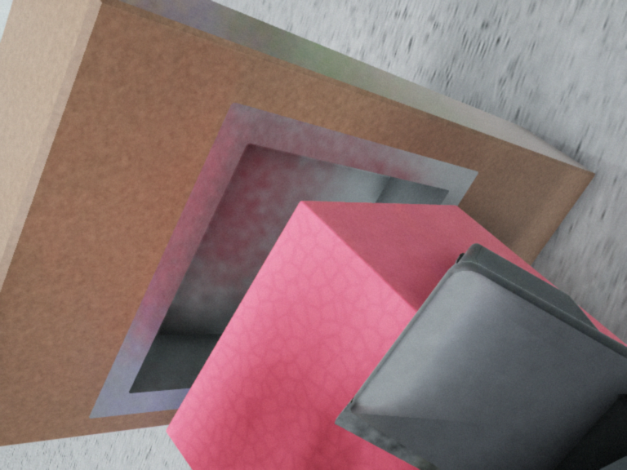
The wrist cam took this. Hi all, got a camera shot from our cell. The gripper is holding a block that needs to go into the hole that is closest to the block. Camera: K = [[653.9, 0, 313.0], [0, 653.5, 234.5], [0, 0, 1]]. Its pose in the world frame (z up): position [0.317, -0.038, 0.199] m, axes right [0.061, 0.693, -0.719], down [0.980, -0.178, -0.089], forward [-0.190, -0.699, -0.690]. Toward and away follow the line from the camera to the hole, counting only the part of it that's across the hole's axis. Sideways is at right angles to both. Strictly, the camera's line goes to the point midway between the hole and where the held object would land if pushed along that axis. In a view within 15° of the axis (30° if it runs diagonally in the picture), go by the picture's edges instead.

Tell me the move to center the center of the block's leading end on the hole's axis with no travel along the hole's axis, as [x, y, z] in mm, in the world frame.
[0.4, -0.4, -0.1]
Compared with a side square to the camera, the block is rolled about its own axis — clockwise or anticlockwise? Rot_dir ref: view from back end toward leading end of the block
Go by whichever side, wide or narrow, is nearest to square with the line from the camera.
Anticlockwise
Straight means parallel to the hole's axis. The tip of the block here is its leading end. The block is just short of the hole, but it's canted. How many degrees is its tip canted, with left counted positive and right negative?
+3°
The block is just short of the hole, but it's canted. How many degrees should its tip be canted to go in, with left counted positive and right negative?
-3°
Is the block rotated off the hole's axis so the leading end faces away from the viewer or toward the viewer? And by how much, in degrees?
Toward, 11°
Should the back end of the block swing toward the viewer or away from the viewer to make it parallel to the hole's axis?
Toward
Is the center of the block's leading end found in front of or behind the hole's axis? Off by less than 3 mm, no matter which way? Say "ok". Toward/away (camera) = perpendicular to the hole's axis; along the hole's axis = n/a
ok
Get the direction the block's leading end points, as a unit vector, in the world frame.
[-0.73, -0.65, 0.18]
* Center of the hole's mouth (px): (300, 284)
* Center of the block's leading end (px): (322, 308)
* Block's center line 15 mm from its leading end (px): (367, 356)
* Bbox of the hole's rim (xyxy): [128, 142, 449, 393]
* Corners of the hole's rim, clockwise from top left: (247, 142), (449, 190), (333, 375), (128, 393)
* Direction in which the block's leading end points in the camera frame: [-0.63, -0.62, 0.47]
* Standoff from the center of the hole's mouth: 9.2 mm
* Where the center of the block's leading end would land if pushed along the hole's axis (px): (300, 282)
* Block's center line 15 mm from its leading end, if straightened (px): (361, 354)
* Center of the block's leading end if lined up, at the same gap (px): (321, 310)
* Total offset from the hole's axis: 0.6 mm
